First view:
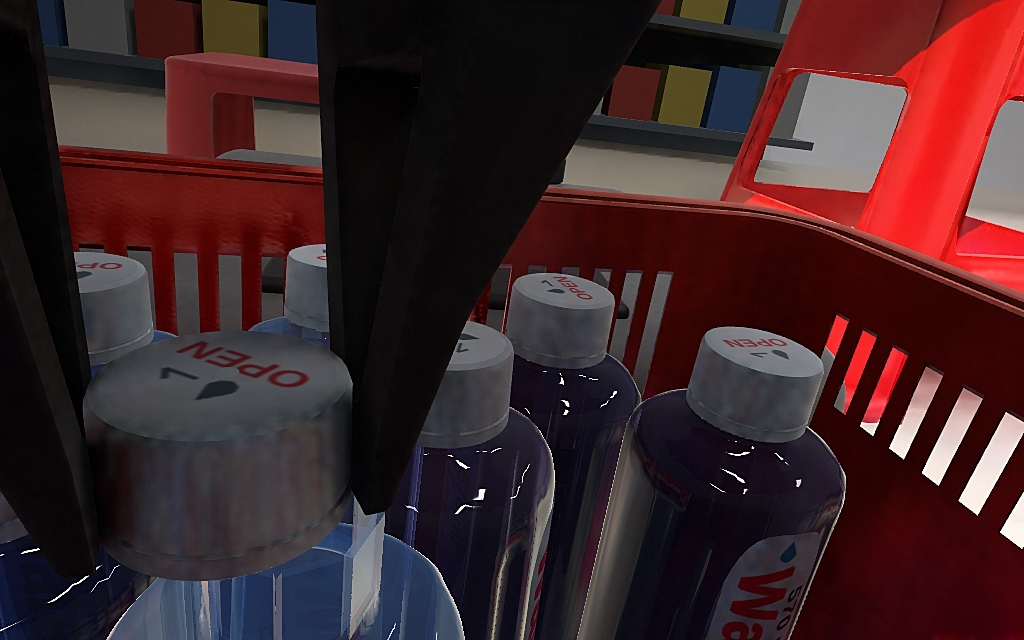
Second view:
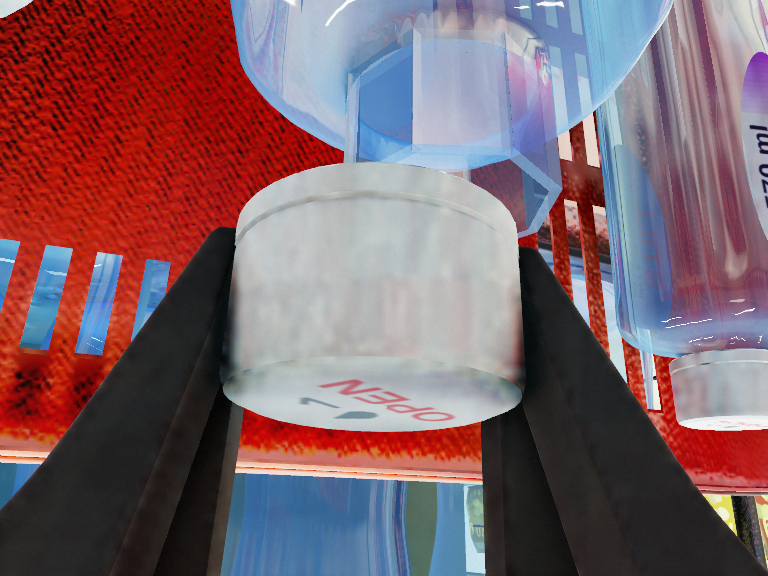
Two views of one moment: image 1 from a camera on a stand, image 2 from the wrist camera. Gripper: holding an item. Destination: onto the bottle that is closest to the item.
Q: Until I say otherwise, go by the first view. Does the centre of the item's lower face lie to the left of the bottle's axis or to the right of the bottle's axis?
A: left

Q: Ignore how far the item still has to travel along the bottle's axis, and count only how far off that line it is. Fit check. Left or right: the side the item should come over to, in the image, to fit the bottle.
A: Right

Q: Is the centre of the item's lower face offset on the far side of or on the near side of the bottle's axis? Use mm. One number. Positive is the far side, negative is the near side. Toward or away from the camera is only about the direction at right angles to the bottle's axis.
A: -2

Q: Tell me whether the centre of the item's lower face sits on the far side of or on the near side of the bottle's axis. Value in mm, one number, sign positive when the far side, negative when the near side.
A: -2

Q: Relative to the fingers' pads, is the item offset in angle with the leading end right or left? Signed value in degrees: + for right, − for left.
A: -1

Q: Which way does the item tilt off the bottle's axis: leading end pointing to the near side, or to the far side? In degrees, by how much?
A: near side, 1°
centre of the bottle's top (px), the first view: [293, 510]
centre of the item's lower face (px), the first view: [232, 498]
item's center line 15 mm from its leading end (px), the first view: [228, 403]
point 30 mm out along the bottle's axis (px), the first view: [294, 326]
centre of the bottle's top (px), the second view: [447, 208]
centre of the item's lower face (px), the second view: [377, 241]
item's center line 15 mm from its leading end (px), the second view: [373, 364]
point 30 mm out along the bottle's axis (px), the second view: [453, 465]
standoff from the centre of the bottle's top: 5 mm
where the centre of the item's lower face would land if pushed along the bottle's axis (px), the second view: [378, 206]
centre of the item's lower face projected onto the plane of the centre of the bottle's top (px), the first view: [233, 525]

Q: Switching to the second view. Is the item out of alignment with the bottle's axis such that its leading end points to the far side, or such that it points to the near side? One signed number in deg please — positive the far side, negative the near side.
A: +1
